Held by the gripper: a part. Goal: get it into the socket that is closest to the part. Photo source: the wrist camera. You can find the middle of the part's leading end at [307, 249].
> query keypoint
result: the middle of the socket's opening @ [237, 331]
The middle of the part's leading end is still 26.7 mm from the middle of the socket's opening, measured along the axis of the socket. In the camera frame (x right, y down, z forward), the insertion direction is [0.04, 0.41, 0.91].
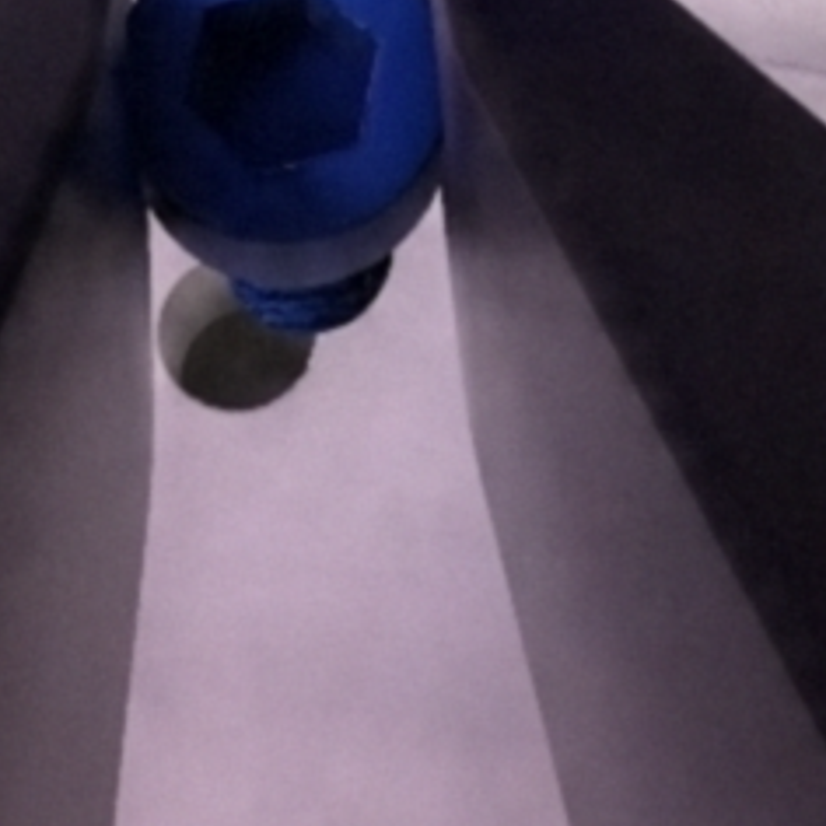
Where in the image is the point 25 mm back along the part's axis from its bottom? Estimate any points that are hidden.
[285, 99]
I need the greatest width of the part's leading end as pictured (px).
172 px
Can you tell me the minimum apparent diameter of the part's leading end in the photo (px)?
167 px
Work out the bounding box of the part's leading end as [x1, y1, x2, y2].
[223, 166, 392, 334]
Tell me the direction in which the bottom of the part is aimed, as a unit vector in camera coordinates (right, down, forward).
[0.04, 0.39, 0.92]
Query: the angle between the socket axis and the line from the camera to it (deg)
13°
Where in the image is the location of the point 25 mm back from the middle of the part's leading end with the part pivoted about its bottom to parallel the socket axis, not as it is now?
[283, 88]
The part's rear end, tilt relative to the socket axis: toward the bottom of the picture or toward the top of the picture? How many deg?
Down, 1°
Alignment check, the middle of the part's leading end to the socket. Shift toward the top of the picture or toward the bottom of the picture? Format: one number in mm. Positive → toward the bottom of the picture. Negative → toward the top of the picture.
-1.9
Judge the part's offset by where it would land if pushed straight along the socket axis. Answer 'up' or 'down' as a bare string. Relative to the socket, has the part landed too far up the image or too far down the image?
down
